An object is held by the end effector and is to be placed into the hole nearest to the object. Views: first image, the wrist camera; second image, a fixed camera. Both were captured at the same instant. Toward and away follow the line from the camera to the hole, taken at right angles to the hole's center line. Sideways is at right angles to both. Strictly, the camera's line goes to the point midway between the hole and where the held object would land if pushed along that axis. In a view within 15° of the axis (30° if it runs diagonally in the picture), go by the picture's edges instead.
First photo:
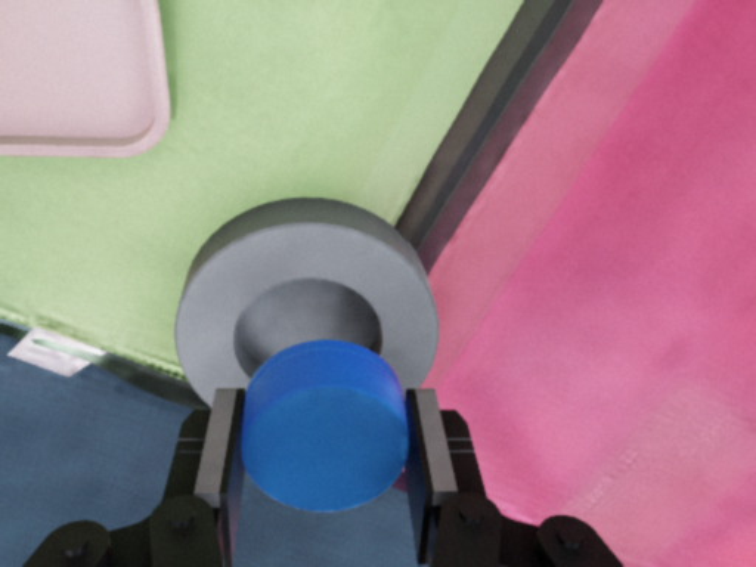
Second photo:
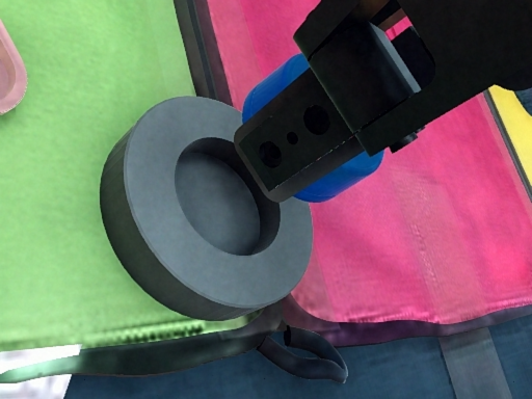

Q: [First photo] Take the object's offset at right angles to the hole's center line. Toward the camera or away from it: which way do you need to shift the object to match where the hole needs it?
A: Away
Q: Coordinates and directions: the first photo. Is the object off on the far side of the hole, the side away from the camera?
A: No
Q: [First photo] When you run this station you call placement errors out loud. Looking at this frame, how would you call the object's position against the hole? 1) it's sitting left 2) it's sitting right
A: 2
